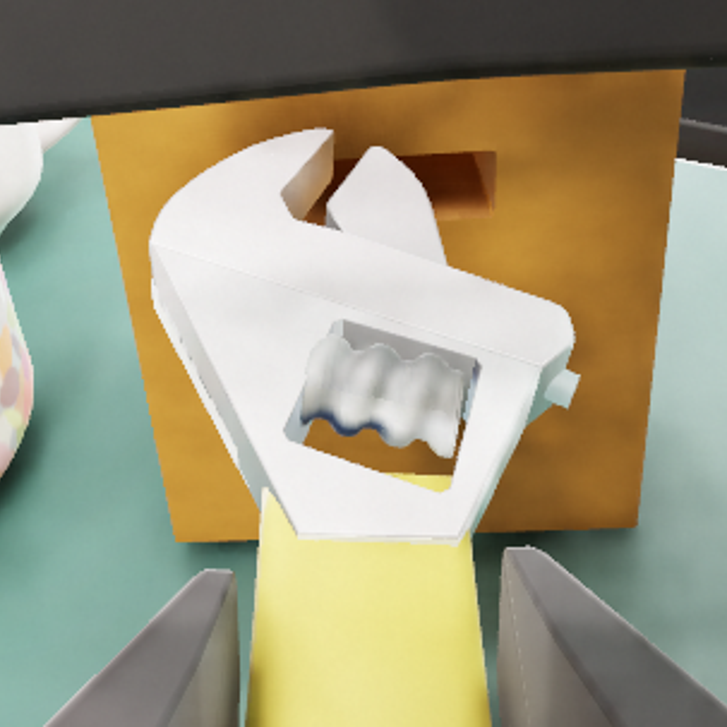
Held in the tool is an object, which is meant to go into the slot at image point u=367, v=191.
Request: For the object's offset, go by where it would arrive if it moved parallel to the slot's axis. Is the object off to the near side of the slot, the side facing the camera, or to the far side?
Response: near

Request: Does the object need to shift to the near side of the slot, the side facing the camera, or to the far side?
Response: far

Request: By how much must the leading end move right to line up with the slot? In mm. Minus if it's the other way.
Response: +8

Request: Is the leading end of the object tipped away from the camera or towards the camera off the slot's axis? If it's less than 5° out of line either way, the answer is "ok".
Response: towards

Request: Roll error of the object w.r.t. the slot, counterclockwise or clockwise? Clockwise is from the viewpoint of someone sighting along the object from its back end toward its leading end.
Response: clockwise

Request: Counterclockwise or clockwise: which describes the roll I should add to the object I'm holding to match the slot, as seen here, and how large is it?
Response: Counterclockwise, 6.1°.

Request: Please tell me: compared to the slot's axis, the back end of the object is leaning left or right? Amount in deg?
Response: left, 0.7°
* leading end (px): (313, 152)
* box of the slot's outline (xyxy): [236, 149, 496, 231]
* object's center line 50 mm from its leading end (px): (303, 436)
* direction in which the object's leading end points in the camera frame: [0.04, -0.61, 0.79]
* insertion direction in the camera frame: [0.04, -0.42, 0.91]
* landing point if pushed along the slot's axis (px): (314, 140)
